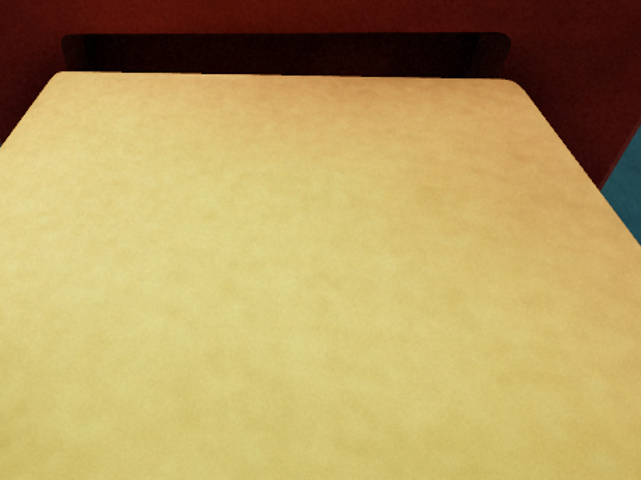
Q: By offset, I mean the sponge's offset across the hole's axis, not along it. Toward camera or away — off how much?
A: 2 mm away from the camera.
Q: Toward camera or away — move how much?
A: 2 mm toward the camera.
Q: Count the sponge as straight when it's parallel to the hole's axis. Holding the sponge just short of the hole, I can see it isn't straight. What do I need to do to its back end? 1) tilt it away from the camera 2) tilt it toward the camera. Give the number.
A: 1
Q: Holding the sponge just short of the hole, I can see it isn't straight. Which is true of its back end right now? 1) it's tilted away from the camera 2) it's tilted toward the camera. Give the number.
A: 2
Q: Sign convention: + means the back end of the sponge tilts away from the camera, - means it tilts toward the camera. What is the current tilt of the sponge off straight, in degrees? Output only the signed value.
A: -7.2
